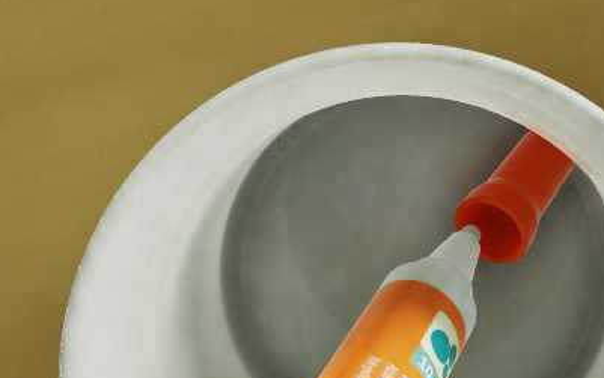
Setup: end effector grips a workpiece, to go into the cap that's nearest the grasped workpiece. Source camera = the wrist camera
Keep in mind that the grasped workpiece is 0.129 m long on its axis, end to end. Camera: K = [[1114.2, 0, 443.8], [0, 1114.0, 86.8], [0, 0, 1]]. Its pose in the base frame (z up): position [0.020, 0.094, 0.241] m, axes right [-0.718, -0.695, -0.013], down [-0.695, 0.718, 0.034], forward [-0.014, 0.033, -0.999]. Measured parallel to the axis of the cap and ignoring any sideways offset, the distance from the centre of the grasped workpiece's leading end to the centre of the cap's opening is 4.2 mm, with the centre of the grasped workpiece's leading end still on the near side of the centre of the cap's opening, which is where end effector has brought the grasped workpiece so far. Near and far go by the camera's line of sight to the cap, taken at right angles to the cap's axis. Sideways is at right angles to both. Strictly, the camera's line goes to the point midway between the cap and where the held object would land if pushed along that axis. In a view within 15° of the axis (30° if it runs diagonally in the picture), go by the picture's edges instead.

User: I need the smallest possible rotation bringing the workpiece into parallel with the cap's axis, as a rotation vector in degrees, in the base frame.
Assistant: [-13, 1, -1]

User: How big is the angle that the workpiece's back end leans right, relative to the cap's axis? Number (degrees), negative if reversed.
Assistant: +3

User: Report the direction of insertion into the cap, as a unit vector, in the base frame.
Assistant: [0.00, -0.65, -0.76]

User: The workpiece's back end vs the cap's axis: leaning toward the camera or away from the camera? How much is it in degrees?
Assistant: toward, 12°

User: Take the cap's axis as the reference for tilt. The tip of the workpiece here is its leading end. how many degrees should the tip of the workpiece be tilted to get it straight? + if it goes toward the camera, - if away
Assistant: +12°

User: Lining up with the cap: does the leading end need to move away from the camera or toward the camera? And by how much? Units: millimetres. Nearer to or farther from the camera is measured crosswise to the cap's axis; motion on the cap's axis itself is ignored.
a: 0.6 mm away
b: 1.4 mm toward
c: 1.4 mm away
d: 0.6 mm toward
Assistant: c

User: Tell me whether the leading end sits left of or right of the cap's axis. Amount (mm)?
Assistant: left, 2.6 mm

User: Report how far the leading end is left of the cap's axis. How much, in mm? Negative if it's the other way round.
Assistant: +2.6

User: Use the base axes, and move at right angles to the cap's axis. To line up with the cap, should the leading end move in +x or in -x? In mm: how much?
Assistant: -x, 2.8 mm

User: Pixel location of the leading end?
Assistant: (472, 231)

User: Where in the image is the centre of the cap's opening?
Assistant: (490, 231)

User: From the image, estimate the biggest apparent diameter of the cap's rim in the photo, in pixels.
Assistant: 68 px

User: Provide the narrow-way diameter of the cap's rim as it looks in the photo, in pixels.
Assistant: 47 px

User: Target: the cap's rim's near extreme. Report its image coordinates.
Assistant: (504, 212)

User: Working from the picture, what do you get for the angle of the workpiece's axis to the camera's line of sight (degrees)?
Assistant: 35°

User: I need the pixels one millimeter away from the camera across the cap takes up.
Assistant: 3.7

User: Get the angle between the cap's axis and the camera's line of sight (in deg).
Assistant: 46°

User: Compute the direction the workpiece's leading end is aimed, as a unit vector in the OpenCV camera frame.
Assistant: [0.32, -0.38, 0.87]

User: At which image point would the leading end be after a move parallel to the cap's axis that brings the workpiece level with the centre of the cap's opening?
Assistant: (482, 218)
